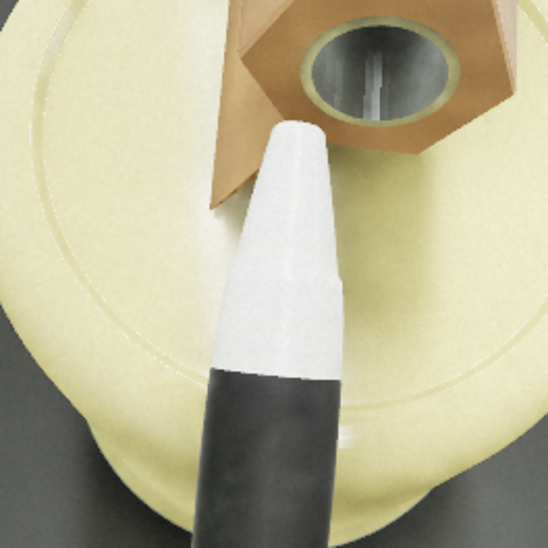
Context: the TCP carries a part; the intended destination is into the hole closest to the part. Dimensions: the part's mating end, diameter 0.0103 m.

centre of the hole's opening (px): (379, 77)
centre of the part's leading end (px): (299, 129)
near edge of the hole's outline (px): (386, 25)
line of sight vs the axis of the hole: 52.3°
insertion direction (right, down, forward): [0.06, -0.98, 0.17]
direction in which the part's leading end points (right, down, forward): [0.10, -0.99, -0.14]
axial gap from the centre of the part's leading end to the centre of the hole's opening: 7 mm
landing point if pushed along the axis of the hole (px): (305, 48)
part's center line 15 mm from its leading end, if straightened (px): (285, 316)
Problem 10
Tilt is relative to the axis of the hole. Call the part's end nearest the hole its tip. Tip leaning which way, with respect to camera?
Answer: Toward the camera.
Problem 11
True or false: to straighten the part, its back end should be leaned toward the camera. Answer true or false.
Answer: true
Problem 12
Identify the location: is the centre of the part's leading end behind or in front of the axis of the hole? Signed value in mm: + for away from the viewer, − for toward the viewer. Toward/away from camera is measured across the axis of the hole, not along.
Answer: -3
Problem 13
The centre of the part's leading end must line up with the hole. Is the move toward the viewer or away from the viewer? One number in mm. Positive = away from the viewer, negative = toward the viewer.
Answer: 3
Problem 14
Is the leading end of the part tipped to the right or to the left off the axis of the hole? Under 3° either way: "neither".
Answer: neither
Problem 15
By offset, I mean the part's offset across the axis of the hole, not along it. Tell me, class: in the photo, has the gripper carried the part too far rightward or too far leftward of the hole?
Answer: It has carried it too far leftward.
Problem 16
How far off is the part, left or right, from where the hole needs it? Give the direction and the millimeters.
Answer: 6 mm left
